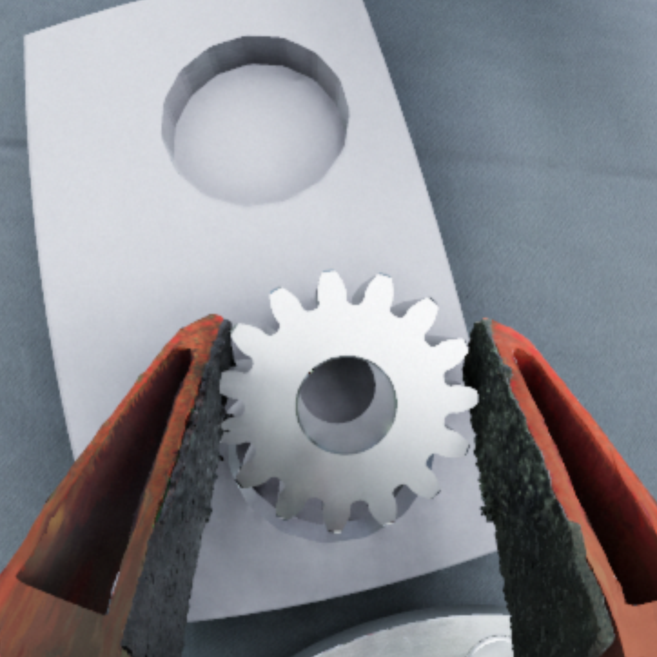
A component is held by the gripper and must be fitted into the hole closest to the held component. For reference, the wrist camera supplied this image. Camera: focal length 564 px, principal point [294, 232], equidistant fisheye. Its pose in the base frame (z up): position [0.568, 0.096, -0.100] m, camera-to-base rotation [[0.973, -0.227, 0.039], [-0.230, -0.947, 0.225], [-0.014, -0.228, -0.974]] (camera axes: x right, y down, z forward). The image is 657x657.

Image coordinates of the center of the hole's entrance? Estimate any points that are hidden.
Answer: [332, 443]
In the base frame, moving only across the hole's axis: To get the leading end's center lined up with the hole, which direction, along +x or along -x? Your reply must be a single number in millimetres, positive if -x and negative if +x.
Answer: 3
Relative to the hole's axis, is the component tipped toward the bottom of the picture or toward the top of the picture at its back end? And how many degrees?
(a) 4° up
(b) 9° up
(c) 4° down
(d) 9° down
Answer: c
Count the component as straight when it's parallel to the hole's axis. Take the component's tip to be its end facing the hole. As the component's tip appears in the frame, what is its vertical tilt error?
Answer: Tip tilted up
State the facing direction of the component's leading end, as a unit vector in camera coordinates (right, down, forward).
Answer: [0.02, 0.15, 0.99]
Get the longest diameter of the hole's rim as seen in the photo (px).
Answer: 209 px
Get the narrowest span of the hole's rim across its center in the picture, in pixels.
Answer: 201 px
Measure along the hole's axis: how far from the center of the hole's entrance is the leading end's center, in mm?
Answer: Unclear from nearly end-on: about 4 to 18 mm. A side view would settle it.
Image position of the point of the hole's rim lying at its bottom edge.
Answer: [332, 543]
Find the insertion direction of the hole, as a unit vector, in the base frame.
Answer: [0.00, 0.00, -1.00]
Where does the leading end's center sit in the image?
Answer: [337, 386]
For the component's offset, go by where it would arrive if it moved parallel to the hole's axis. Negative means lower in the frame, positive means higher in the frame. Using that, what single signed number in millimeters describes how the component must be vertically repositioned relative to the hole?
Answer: -13 mm
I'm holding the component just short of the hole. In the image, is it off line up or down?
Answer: up
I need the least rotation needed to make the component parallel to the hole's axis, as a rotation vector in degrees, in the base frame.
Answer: [-4, 1, 0]
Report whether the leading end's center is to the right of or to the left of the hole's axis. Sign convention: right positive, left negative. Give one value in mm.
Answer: 0
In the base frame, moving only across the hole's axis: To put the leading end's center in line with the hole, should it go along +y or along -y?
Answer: -y
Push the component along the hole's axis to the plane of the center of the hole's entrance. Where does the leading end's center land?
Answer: [334, 383]
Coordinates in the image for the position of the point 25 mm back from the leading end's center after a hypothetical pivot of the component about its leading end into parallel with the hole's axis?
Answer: [347, 393]
